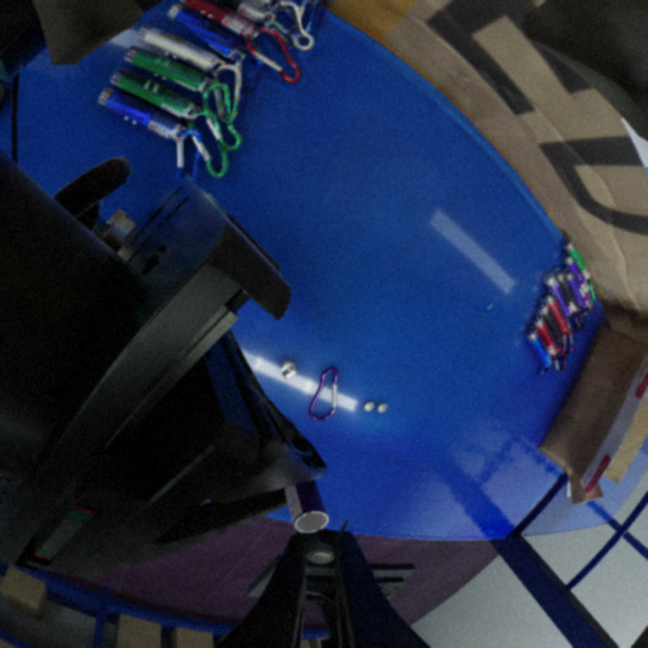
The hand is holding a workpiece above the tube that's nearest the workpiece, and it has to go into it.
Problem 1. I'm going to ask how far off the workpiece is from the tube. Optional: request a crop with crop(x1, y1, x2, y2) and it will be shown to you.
crop(240, 440, 370, 570)
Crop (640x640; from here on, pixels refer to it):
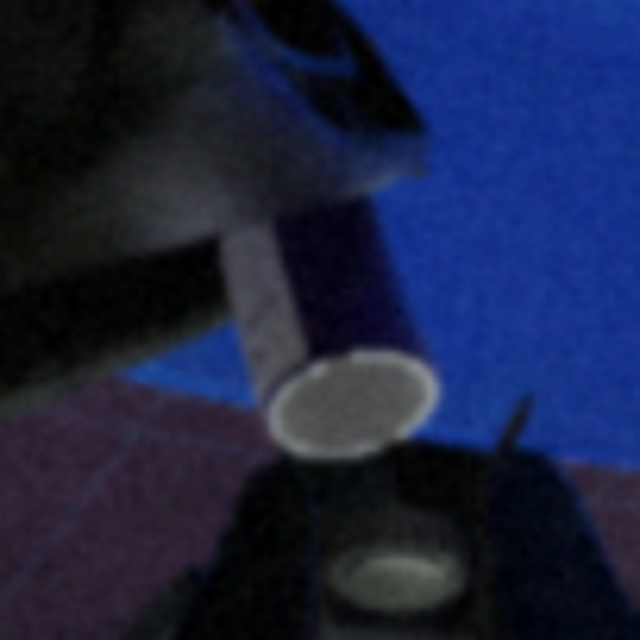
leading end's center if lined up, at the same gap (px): [398, 553]
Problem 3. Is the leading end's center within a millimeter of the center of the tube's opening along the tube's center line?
no
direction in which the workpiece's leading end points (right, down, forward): [0.01, -0.27, 0.96]
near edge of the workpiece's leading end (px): [388, 504]
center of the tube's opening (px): [353, 405]
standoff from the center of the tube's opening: 1.32 cm
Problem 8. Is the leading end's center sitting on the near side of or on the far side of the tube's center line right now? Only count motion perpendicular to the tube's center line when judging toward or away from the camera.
near side
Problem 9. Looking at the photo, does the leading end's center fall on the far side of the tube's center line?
no
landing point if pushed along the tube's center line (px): [352, 393]
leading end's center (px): [398, 541]
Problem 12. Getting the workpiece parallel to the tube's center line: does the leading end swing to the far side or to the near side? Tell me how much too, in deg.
near side, 4°
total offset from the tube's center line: 0.15 cm
